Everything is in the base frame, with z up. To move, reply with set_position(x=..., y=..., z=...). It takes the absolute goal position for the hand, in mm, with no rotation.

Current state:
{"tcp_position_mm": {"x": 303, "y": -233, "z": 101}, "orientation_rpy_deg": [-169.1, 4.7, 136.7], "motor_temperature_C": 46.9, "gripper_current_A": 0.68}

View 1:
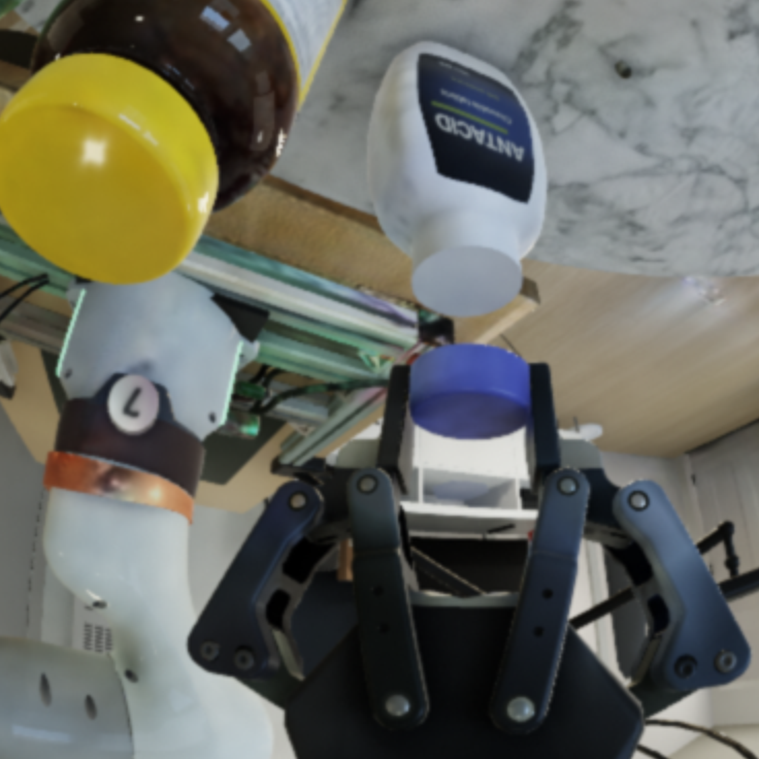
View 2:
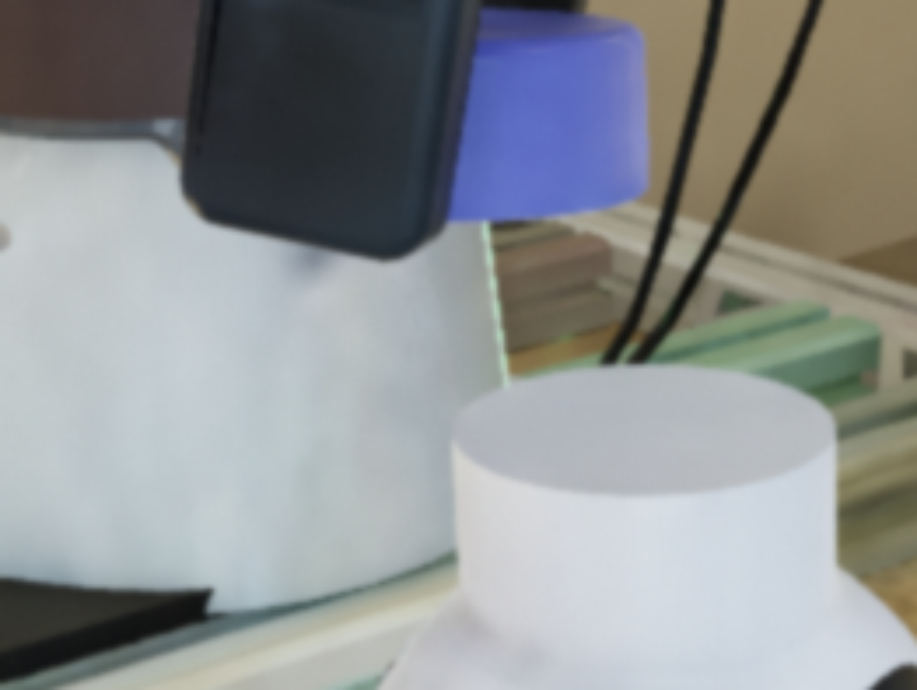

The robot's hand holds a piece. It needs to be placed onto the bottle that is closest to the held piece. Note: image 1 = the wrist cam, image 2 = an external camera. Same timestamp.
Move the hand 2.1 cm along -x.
set_position(x=282, y=-233, z=101)
